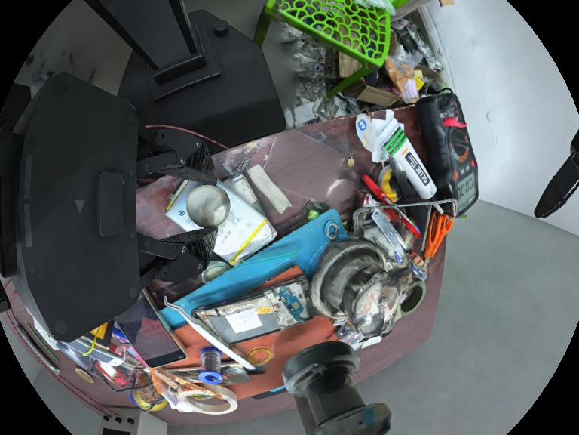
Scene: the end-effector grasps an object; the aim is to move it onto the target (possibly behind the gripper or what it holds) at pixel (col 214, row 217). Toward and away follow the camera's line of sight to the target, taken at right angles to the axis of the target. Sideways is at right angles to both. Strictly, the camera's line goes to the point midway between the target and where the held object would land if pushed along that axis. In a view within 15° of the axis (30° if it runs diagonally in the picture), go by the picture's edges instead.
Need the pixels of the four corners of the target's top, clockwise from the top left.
(200,164), (267,219), (229,263), (164,214)

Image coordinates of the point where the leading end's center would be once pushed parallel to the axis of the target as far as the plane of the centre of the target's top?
(211,202)

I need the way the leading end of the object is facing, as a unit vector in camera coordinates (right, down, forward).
[-0.25, -0.05, 0.97]

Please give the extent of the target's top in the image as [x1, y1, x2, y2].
[164, 164, 267, 263]

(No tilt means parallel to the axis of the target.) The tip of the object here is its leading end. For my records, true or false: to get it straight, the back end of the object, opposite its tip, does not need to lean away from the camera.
False

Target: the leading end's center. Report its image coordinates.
(209,205)

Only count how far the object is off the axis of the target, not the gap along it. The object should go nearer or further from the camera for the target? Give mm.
Further, 13 mm.

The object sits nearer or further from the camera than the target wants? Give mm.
Nearer, 13 mm.
